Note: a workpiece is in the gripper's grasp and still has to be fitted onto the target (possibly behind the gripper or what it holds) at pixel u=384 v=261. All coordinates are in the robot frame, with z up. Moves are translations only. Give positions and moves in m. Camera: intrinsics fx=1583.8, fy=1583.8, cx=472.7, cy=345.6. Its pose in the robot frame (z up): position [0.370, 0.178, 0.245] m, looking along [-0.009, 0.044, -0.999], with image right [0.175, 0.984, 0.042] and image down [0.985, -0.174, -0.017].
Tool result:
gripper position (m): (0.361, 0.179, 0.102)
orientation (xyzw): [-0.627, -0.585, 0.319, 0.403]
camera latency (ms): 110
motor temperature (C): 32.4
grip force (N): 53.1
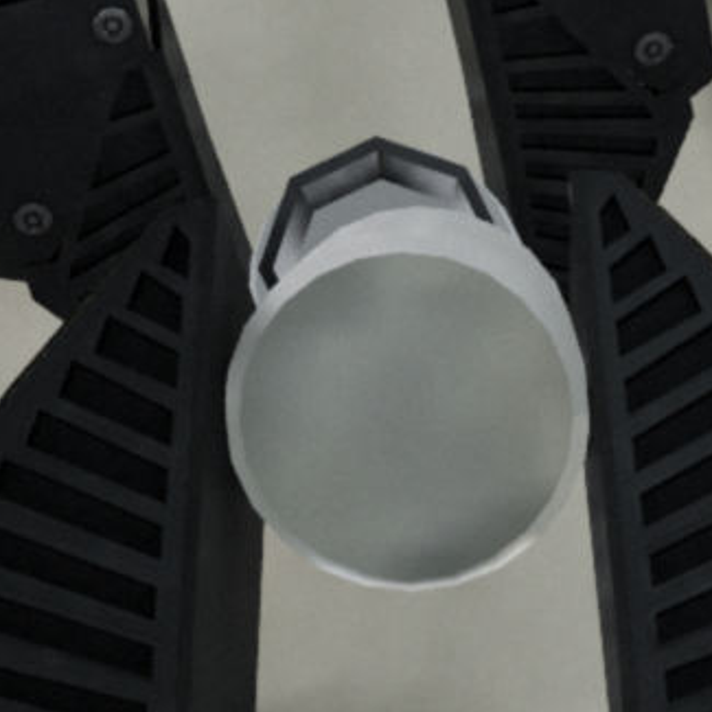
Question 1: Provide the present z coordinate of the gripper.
0.102

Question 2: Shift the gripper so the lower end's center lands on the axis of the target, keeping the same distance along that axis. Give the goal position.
(0.350, 0.177, 0.102)

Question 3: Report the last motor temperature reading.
32.4 C
